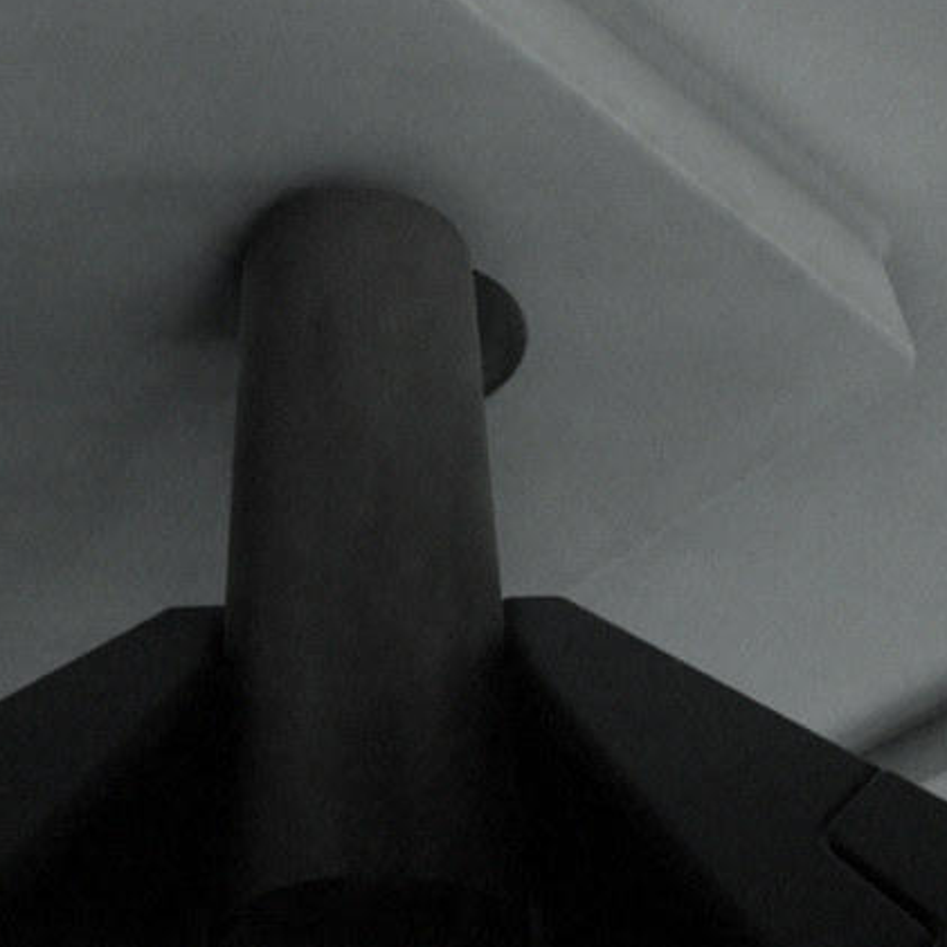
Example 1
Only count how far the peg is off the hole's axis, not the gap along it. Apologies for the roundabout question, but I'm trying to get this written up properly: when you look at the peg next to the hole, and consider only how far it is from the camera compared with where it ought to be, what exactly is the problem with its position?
It's too close to the camera
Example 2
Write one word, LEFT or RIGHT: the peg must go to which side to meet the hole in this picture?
RIGHT
